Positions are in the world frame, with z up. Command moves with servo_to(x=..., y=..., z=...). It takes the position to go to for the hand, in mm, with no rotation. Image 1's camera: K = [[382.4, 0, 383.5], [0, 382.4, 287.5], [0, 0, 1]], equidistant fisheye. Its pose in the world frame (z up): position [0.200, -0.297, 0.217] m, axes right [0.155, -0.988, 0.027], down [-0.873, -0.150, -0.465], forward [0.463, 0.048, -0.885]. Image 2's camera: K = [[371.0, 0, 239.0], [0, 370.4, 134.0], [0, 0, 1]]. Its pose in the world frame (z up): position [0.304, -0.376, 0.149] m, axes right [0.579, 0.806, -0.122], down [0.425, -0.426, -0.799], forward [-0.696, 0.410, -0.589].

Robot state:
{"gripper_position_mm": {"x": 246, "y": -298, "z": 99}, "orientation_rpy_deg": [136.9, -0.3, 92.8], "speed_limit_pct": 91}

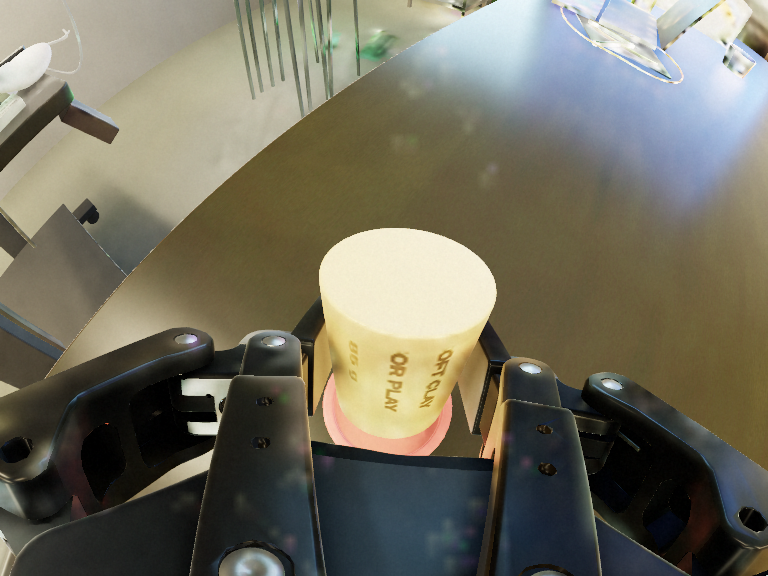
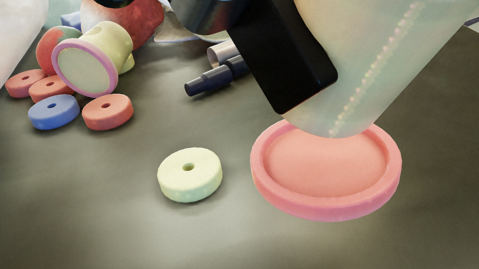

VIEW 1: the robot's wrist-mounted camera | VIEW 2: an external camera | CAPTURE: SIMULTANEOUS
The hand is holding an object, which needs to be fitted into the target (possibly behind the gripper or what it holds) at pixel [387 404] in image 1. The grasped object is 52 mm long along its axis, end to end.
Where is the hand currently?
{"x": 246, "y": -298, "z": 99}
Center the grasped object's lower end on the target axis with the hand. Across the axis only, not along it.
servo_to(x=246, y=-298, z=99)
